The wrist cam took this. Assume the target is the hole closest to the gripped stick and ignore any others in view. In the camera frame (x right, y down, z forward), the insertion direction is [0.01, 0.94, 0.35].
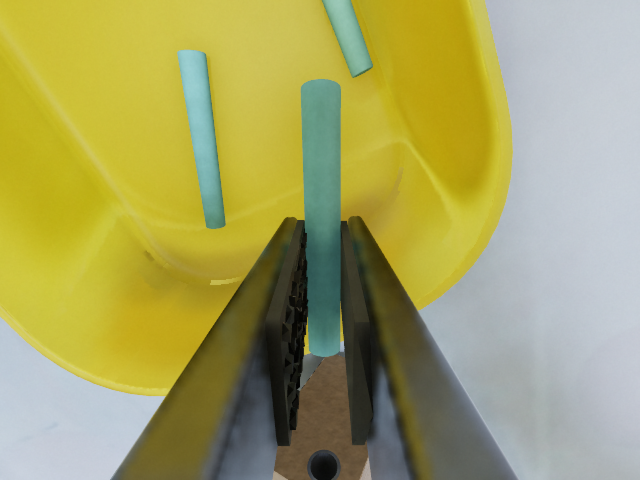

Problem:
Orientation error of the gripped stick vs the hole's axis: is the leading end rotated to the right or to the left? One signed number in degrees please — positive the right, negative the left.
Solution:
0

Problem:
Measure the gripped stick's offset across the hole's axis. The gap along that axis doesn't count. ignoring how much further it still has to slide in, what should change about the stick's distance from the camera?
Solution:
make it farther

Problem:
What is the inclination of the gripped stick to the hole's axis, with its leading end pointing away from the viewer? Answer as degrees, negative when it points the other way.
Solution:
-15

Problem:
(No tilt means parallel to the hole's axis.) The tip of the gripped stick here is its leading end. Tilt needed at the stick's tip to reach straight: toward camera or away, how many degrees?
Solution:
Away, 15°

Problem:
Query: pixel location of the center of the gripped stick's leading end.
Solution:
(324, 349)

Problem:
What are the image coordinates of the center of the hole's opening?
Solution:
(323, 466)

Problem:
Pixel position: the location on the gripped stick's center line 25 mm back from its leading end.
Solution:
(323, 264)

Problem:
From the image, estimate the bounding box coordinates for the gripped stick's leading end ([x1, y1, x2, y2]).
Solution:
[308, 342, 340, 357]

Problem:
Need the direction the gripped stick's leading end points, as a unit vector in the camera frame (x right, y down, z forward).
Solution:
[0.02, 1.00, 0.09]

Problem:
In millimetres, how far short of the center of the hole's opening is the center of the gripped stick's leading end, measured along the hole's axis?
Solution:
65.1 mm

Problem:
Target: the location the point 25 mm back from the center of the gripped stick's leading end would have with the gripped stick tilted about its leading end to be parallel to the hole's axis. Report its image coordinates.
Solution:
(323, 272)
